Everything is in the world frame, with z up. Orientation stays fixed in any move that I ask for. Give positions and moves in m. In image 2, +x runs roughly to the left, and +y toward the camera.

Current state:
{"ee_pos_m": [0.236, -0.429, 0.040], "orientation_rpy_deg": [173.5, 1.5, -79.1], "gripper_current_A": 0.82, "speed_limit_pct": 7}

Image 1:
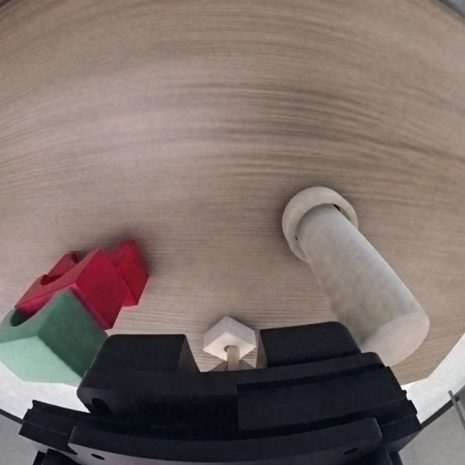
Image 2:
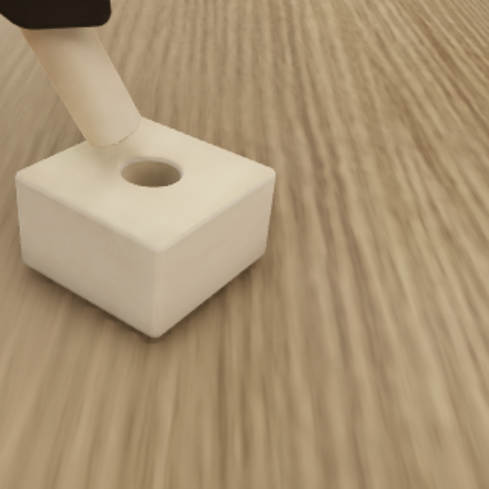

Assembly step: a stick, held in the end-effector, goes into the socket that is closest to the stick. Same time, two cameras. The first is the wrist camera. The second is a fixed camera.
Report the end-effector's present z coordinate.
0.040 m
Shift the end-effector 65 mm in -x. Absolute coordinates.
[0.171, -0.429, 0.040]
